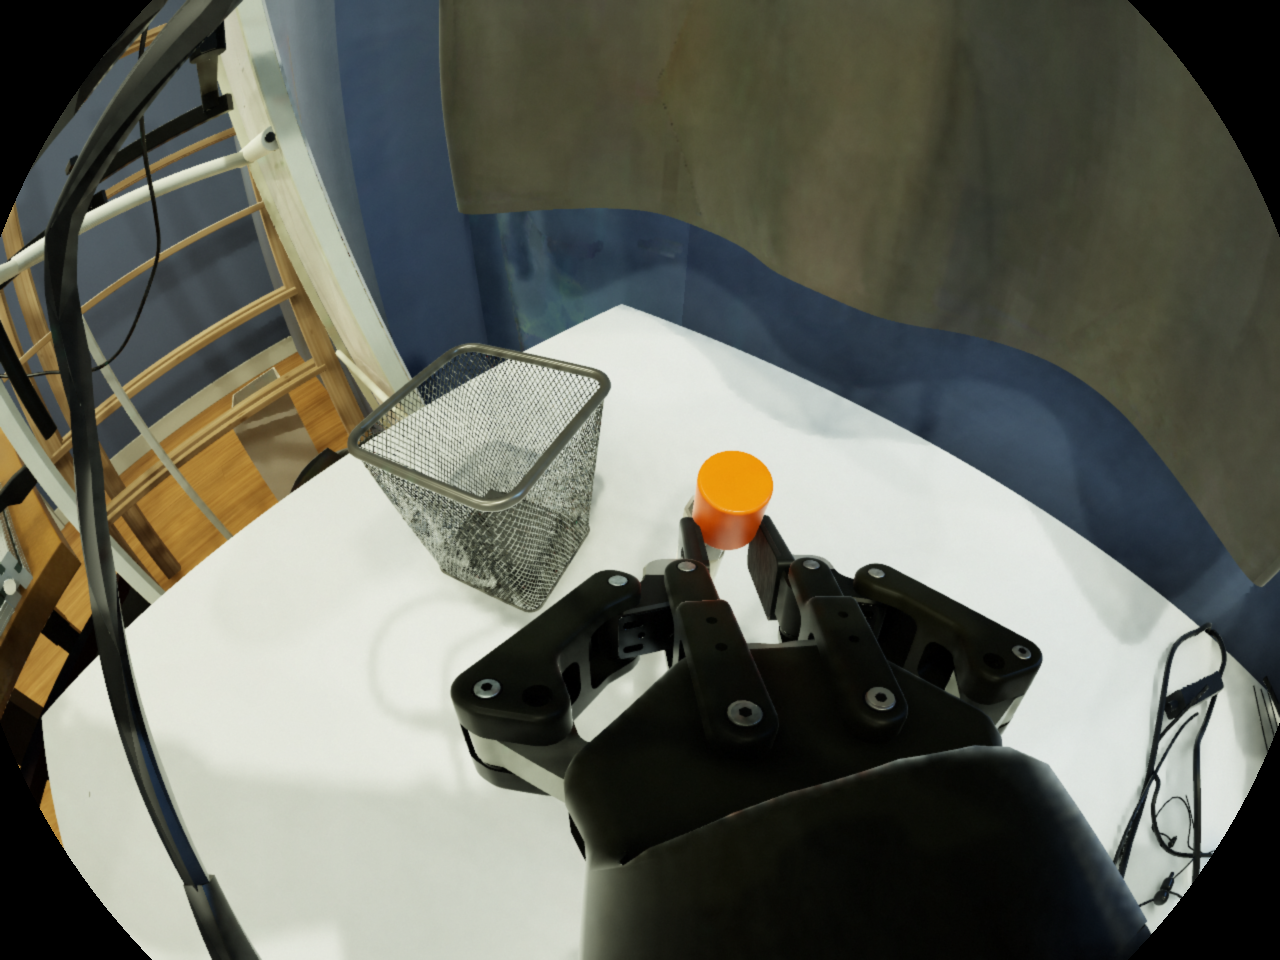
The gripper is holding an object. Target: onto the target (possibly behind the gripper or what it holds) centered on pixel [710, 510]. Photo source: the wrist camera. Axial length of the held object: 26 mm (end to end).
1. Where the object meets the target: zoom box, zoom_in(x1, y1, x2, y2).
zoom_in(620, 390, 820, 590)
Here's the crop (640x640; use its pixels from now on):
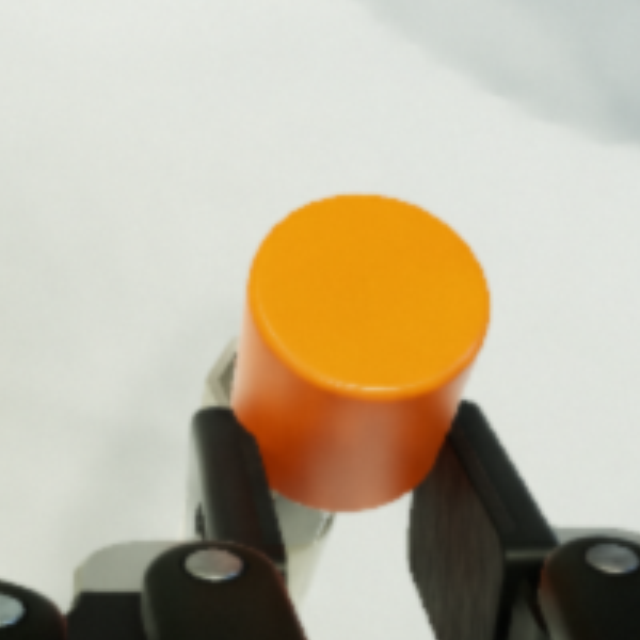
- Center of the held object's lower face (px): (337, 418)
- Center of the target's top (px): (288, 386)
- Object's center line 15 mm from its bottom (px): (355, 349)
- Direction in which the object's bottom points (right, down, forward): [0.02, 0.55, 0.83]
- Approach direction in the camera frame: [-0.03, 0.69, 0.72]
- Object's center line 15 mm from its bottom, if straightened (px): (360, 328)
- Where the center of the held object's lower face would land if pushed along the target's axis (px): (331, 439)
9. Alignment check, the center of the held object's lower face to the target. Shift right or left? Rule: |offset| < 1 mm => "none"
Left
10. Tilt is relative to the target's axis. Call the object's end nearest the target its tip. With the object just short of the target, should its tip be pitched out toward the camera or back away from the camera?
Out toward the camera
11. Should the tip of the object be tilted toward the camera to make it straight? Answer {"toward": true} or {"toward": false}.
{"toward": true}
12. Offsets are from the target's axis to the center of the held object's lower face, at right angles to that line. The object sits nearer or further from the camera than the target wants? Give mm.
Nearer, 6.3 mm.
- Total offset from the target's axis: 8.9 mm
